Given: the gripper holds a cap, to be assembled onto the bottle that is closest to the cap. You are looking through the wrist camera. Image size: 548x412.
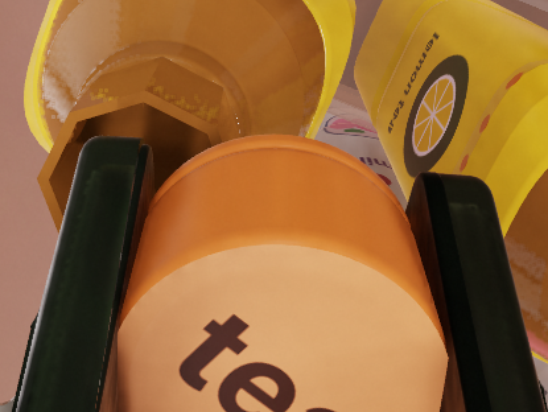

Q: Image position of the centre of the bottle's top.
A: [138, 188]
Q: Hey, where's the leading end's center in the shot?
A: [274, 254]
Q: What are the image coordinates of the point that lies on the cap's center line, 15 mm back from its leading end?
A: [276, 347]
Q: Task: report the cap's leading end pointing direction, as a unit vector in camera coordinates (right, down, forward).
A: [0.06, -0.30, 0.95]
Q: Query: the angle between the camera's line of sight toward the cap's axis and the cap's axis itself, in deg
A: 34.3
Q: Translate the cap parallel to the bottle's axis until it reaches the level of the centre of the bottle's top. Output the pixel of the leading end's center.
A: [273, 219]
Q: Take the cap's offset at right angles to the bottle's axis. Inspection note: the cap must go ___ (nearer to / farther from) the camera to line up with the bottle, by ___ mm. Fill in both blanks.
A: Nearer to, 1.1 mm
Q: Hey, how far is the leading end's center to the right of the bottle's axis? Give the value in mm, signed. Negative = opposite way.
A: 17.4
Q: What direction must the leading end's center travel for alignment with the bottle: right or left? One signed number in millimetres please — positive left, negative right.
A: 17.4
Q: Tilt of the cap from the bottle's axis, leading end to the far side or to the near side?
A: Near side
